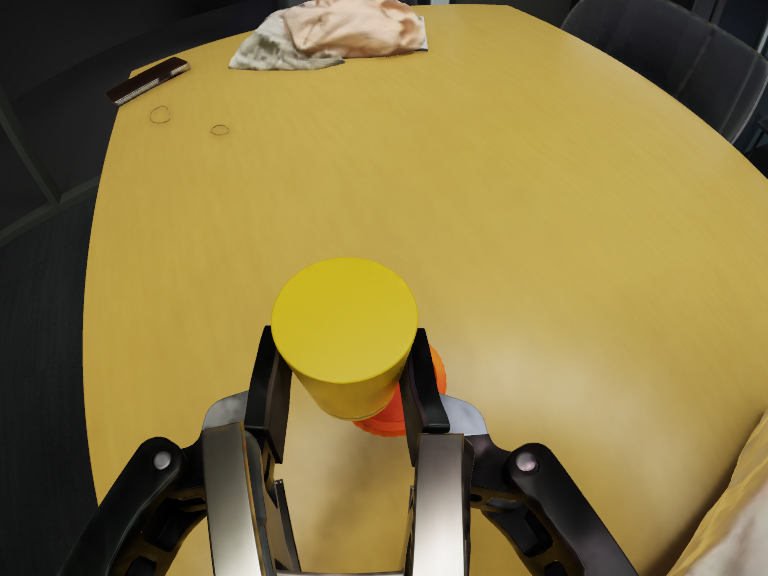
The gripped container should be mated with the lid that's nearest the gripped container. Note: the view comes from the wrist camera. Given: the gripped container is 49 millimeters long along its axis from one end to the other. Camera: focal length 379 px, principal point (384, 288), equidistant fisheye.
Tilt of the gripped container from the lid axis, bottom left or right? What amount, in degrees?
left, 1°
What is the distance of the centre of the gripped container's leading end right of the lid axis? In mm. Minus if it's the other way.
-15.8
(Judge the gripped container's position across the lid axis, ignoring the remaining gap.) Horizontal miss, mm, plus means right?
-15.8 mm
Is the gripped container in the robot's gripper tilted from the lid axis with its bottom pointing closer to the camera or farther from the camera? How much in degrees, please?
closer, 1°
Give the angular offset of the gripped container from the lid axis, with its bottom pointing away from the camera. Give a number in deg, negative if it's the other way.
-1
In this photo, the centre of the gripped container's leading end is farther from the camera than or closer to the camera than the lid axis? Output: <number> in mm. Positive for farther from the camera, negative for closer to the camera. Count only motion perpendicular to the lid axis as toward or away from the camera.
-5.0
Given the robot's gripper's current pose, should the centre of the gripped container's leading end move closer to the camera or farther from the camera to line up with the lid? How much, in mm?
farther, 5.0 mm
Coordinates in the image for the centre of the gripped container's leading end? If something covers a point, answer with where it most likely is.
(352, 379)
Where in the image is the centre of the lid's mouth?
(391, 377)
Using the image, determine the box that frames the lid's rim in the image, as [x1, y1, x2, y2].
[346, 337, 436, 421]
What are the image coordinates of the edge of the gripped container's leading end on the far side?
(351, 340)
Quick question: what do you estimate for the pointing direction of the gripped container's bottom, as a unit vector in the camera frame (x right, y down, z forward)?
[-0.02, 0.59, 0.81]
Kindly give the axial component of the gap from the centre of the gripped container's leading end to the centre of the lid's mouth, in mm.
13.7 mm
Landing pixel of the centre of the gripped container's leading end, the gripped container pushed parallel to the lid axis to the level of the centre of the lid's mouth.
(354, 390)
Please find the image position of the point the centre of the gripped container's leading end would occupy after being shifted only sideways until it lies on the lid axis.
(391, 365)
